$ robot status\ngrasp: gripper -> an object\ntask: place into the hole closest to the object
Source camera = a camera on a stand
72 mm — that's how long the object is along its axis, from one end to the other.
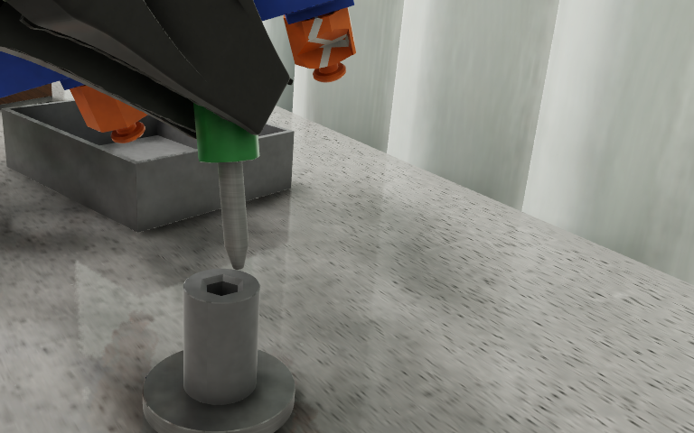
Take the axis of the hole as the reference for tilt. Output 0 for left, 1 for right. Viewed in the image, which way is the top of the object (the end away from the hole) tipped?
0
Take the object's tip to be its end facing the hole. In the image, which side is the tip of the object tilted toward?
Right
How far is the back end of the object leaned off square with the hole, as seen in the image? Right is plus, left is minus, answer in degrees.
-6°
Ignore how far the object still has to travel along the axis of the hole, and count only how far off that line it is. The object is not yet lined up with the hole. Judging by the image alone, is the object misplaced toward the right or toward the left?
Toward the right
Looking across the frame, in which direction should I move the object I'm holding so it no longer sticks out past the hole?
To the left.
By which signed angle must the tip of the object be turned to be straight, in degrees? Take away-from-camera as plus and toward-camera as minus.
+11°
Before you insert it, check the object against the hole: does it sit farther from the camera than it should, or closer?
Farther
